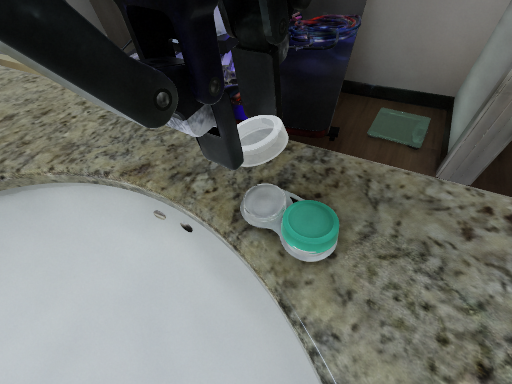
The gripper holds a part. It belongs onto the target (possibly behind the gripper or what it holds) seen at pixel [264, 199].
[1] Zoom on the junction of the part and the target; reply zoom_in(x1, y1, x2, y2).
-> zoom_in(180, 110, 330, 260)
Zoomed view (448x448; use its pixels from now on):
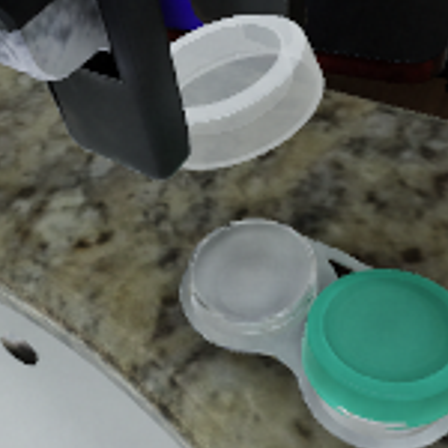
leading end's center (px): (233, 106)
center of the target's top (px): (251, 268)
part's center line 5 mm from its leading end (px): (224, 83)
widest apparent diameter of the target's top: 131 px
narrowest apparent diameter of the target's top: 104 px
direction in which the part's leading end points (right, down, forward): [0.33, 0.66, 0.67]
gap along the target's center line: 36.9 mm
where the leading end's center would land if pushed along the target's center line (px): (250, 241)
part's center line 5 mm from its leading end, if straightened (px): (230, 83)

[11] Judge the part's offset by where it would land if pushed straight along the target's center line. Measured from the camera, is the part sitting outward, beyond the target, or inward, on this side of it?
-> Outward

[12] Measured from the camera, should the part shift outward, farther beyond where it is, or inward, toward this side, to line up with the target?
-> Inward

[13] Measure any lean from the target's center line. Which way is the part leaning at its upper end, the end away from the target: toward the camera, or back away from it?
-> Back away from it
